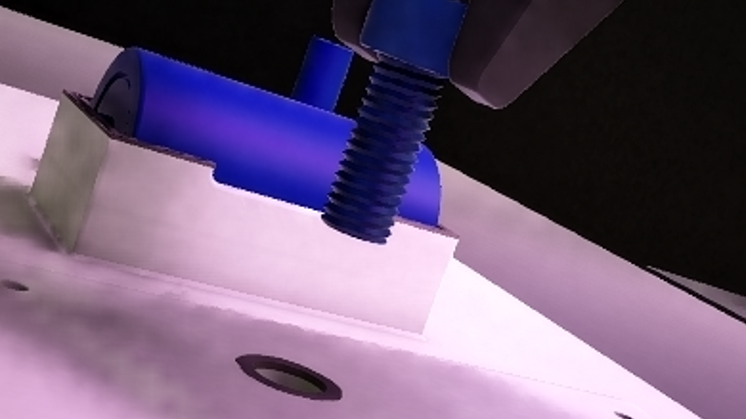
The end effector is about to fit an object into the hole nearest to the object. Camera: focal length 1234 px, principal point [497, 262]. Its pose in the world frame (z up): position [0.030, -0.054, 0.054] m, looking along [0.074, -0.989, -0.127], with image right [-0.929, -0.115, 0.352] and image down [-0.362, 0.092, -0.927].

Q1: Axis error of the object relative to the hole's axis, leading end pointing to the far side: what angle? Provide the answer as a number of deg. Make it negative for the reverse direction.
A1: 2

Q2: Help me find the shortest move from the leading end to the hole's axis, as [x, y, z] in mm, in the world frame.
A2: [0.7, 2.5, 0.0]

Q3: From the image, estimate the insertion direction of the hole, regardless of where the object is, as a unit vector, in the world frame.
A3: [0.00, 0.00, -1.00]

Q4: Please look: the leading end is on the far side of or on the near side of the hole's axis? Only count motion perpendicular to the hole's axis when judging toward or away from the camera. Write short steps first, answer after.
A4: Leading end at [353, 231], hole at [290, 376]
Gap along the axis ≈ 17.9 mm
Pushed straight in, it lands at [301, 375]
Its miss has a component of 5.4 px to the far side
Scale that way ≈ 2.34 px/mm
Offset = 5.4 / 2.34 = 2.3 mm
Answer: Far side
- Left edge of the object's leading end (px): [318, 219]
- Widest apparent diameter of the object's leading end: 73 px
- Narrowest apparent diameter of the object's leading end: 13 px
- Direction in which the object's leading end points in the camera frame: [-0.35, 0.92, 0.16]
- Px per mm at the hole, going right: 8.9
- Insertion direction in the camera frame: [-0.35, 0.93, 0.13]
